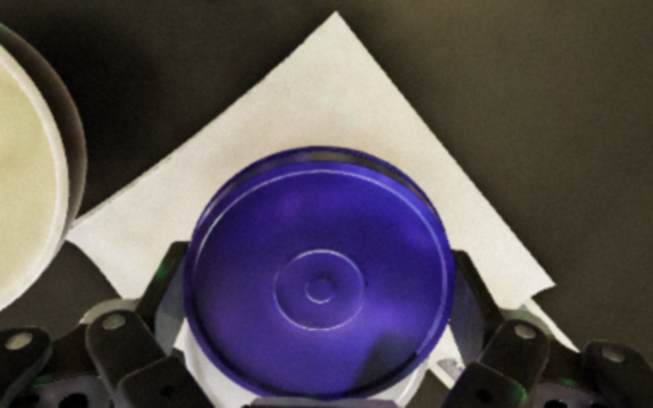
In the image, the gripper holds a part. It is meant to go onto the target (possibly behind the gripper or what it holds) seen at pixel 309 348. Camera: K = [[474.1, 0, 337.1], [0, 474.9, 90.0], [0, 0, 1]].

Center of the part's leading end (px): (320, 269)
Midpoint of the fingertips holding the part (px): (320, 250)
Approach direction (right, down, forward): [-0.05, -0.20, 0.98]
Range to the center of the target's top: 18.9 cm
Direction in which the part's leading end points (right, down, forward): [-0.04, -0.20, 0.98]
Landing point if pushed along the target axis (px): (320, 268)
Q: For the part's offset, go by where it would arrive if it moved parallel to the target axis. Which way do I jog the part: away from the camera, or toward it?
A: away
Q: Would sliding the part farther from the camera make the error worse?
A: No
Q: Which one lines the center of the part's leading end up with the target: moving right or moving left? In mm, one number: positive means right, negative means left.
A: -3.7
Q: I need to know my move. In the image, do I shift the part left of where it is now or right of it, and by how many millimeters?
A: Left of it, 3.7 mm
